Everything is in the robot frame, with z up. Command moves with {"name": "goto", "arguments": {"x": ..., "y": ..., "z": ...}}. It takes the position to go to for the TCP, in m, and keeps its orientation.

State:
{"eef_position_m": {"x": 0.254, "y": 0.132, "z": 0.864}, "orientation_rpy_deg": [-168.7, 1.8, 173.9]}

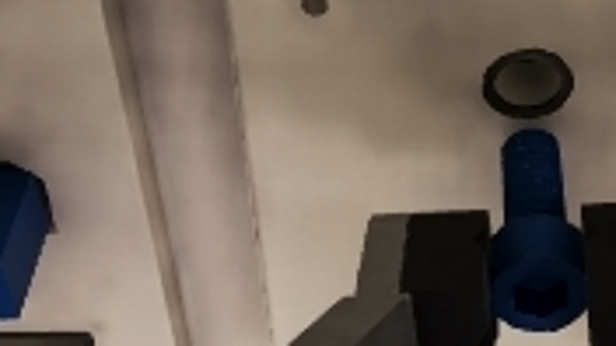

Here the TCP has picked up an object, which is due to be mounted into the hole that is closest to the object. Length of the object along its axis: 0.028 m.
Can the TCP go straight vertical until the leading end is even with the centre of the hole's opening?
{"name": "goto", "arguments": {"x": 0.254, "y": 0.132, "z": 0.861}}
